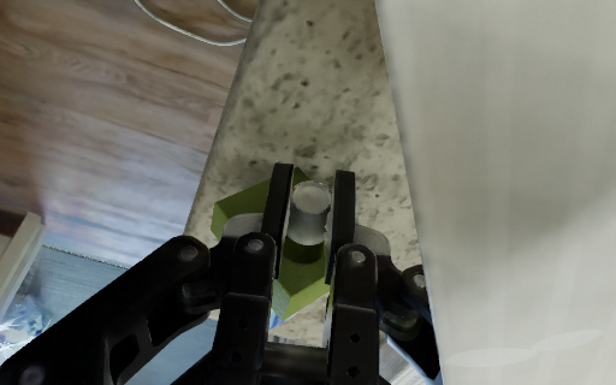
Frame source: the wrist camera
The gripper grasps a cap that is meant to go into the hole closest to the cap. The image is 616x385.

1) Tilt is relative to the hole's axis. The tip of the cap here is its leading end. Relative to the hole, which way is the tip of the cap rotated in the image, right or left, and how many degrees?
Right, 7 degrees
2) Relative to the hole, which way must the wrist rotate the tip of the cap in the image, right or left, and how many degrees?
Left, 7 degrees
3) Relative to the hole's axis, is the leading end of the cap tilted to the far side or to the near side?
far side
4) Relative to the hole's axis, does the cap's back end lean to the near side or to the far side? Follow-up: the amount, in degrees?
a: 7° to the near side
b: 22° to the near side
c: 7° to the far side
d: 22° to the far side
a
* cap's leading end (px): (307, 225)
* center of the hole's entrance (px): (300, 242)
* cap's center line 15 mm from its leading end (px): (310, 202)
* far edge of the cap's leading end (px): (314, 207)
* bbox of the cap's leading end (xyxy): [283, 206, 331, 246]
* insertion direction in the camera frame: [-0.23, 0.65, 0.72]
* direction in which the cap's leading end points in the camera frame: [-0.08, 0.61, 0.79]
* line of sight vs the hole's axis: 38°
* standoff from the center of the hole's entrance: 9.9 mm
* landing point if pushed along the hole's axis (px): (301, 241)
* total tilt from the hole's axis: 10°
